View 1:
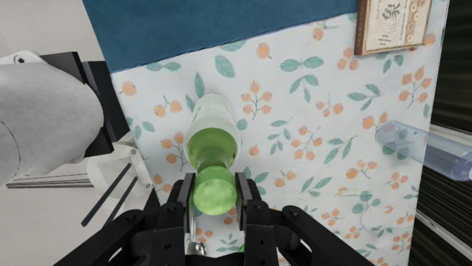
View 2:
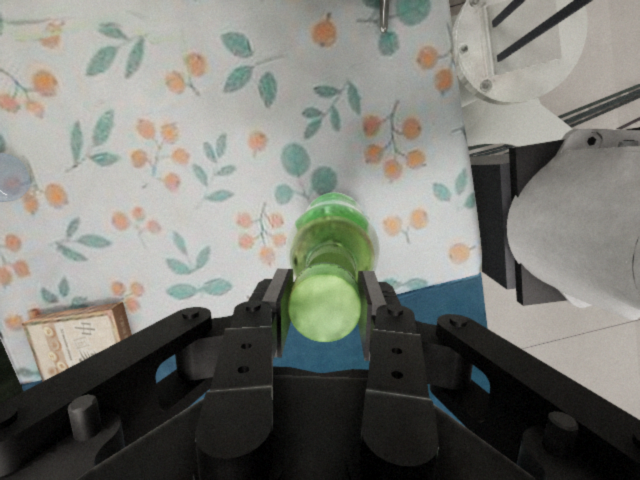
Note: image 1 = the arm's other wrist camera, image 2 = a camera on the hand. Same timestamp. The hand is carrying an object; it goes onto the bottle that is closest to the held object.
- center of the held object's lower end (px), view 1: (215, 183)
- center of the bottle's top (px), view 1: (212, 172)
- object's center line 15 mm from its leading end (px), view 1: (215, 196)
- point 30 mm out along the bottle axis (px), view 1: (212, 195)
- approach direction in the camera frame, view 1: [-0.11, -0.34, 0.93]
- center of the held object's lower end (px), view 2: (325, 294)
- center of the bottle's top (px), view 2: (330, 276)
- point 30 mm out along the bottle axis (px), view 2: (328, 298)
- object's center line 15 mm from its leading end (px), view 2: (324, 307)
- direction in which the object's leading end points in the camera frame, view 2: [0.04, -0.20, 0.98]
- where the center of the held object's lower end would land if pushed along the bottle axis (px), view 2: (326, 280)
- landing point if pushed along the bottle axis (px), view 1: (214, 170)
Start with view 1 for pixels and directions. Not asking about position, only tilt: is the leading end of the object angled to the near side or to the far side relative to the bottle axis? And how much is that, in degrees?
0°
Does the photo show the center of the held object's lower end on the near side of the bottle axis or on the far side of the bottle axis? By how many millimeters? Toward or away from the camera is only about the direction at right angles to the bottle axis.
near side, 2.1 mm
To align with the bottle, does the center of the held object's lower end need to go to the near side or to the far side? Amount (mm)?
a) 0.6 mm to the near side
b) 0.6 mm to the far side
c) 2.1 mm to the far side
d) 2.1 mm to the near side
c
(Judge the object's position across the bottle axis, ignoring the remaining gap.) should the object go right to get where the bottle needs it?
no
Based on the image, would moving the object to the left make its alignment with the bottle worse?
No
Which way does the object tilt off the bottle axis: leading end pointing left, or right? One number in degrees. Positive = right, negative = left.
1
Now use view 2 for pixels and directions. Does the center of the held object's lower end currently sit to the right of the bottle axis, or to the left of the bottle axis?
left
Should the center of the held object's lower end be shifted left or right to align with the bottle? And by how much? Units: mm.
right, 1.7 mm
